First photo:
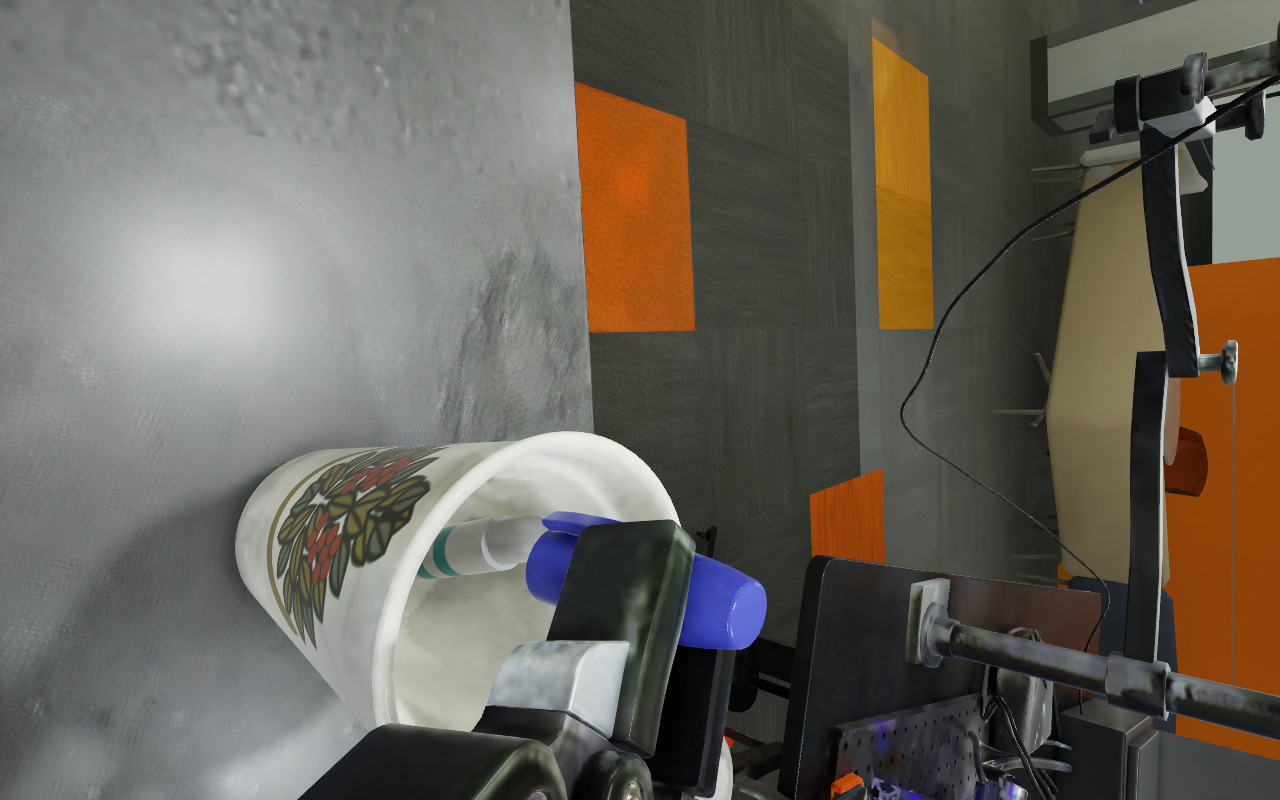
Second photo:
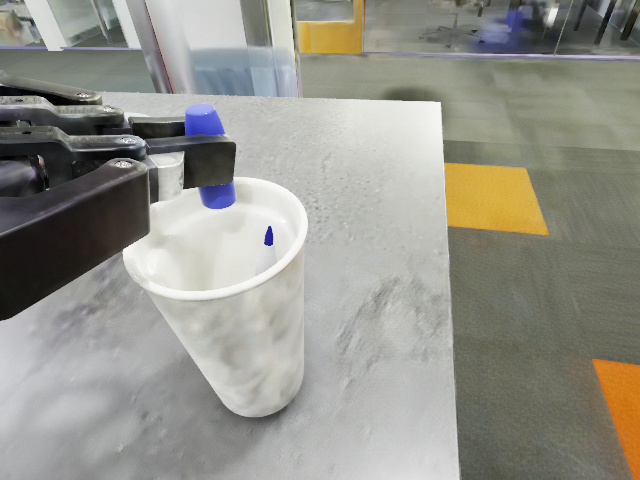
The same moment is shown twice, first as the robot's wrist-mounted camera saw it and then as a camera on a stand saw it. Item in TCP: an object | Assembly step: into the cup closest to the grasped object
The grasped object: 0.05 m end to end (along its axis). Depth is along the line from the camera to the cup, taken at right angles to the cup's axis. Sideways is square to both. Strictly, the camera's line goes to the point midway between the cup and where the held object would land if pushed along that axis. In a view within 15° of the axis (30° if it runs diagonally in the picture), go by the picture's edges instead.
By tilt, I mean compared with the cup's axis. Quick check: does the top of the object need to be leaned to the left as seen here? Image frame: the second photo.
Yes.
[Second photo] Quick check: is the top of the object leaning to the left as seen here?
No.
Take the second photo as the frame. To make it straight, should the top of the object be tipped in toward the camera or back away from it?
It should be tipped 3 degrees back away from the camera.
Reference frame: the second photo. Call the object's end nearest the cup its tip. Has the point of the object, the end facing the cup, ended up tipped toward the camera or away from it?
Away from it
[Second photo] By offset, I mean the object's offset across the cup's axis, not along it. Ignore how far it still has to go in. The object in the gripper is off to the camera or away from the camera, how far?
Away from the camera, 16.7 mm.
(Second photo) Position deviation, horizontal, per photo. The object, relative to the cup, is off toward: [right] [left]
Right
